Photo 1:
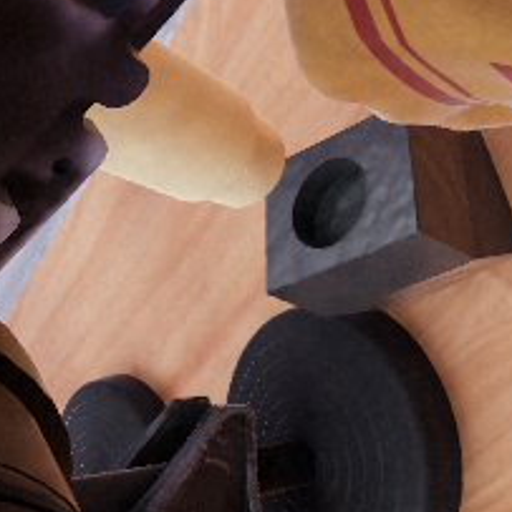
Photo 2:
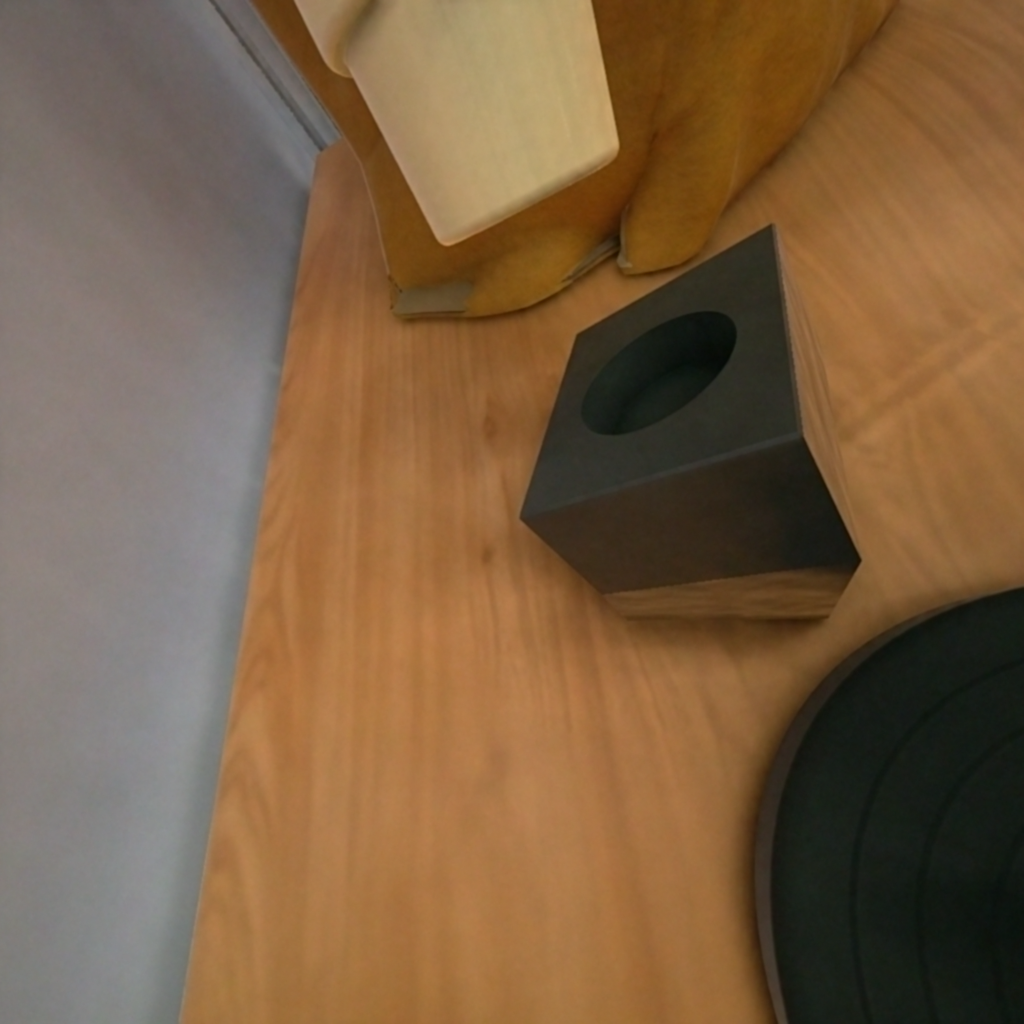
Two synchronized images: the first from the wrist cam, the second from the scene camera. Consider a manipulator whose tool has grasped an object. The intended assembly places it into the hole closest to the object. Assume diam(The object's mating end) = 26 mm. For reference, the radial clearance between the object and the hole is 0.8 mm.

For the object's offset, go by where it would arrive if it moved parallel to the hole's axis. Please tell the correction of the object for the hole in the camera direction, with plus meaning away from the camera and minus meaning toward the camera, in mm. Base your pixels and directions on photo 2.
+2 mm

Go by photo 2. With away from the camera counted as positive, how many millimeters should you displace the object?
2 mm

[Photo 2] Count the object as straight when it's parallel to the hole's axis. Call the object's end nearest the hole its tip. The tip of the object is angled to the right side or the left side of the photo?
It is angled to the left side.

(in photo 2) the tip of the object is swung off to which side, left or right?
left

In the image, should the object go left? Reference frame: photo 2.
No

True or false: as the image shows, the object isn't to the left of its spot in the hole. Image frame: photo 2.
False

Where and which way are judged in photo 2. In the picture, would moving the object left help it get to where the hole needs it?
No

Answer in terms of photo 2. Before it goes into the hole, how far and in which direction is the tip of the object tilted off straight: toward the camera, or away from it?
6.7° toward the camera

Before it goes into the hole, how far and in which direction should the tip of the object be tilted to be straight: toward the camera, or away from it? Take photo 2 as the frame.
6.7° away from the camera

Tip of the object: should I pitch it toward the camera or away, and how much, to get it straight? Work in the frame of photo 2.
Away, 6.7°
